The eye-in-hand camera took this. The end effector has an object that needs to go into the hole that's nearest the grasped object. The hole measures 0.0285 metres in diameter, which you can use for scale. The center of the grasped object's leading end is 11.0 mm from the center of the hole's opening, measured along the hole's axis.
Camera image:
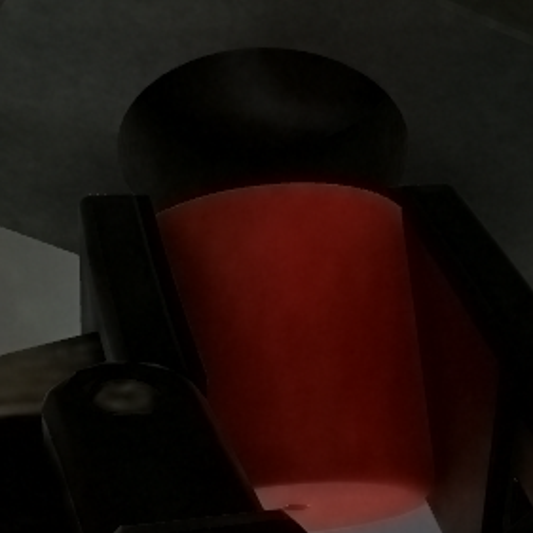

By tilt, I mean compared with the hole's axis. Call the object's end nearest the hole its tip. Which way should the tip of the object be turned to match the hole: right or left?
Right

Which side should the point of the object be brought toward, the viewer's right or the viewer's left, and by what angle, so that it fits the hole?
The viewer's right, 6°

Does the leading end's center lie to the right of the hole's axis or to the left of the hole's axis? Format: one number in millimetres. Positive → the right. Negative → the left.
0.5

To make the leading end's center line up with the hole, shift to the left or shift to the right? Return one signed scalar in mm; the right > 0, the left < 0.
-0.5

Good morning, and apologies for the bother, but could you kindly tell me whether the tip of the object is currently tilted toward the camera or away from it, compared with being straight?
Toward
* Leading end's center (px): [265, 236]
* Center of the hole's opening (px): [260, 152]
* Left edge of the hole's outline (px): [116, 152]
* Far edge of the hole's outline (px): [259, 245]
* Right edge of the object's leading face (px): [407, 222]
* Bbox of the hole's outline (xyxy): [117, 47, 409, 245]
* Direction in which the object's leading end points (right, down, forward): [-0.04, -0.94, 0.35]
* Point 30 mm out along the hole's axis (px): [257, 399]
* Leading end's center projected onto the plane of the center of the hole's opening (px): [266, 152]
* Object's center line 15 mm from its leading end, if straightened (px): [264, 362]
